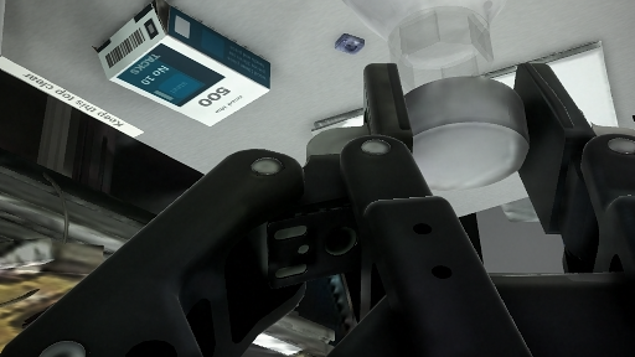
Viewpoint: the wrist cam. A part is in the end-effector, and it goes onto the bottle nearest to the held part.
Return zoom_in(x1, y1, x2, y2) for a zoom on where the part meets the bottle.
zoom_in(370, 0, 630, 260)
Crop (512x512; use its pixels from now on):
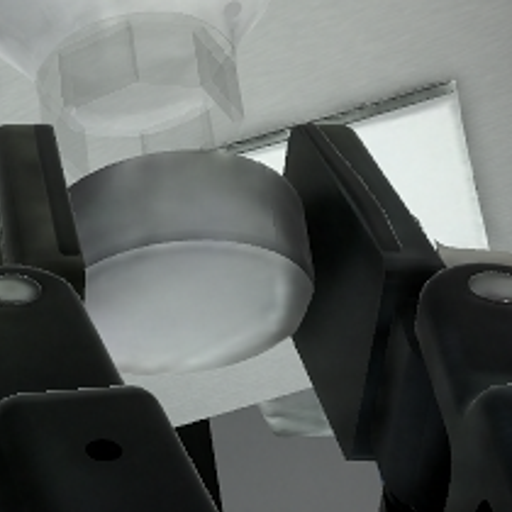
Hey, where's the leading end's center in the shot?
[168, 224]
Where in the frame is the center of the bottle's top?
[143, 135]
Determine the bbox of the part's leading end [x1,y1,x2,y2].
[38, 144, 302, 292]
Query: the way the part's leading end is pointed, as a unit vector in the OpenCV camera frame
[0.00, -0.87, 0.49]
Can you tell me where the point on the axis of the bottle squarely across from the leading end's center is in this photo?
[157, 252]
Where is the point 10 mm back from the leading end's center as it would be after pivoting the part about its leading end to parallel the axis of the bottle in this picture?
[178, 301]
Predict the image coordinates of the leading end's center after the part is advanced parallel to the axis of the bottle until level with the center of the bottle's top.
[152, 105]
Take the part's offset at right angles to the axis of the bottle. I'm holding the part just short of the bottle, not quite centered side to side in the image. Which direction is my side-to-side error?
Rightward.
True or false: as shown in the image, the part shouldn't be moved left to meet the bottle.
False
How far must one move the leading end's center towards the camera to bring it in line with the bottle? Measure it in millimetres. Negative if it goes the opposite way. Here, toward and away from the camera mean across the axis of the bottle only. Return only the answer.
-5.9
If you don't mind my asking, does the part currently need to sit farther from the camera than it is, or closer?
farther
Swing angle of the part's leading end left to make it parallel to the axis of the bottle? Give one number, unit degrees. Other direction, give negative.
1
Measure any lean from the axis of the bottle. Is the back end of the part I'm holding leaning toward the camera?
Yes.
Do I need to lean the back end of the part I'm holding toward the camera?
No.
